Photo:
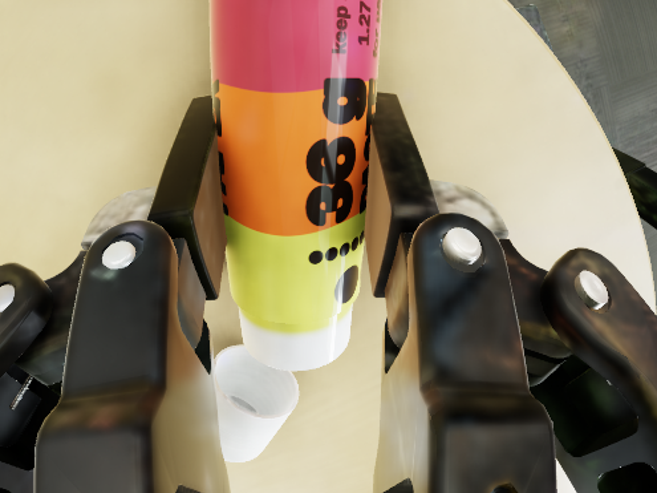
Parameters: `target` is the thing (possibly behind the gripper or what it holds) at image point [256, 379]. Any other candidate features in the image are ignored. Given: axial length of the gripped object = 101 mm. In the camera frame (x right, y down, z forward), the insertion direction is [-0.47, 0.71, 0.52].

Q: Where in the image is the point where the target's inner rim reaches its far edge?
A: (271, 355)

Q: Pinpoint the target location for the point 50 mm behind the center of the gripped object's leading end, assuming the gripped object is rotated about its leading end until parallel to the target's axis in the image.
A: (407, 155)

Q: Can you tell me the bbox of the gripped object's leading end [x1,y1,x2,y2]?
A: [242, 301, 349, 371]

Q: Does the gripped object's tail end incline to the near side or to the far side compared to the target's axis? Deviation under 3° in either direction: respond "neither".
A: near side

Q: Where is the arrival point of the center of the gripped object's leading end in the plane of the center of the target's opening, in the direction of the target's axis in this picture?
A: (254, 401)

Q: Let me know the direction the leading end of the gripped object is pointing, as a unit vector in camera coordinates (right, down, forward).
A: [-0.03, 0.78, 0.63]

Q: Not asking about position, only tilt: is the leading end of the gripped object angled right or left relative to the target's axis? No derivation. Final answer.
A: right

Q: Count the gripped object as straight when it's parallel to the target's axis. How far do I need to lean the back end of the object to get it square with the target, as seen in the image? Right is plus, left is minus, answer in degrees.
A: 24°

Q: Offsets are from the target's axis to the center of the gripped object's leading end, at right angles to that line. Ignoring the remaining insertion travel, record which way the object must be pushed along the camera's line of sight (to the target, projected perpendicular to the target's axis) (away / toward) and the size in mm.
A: Away, 8.5 mm

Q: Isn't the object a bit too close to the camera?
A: Yes

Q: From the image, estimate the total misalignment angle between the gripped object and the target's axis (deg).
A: 26°
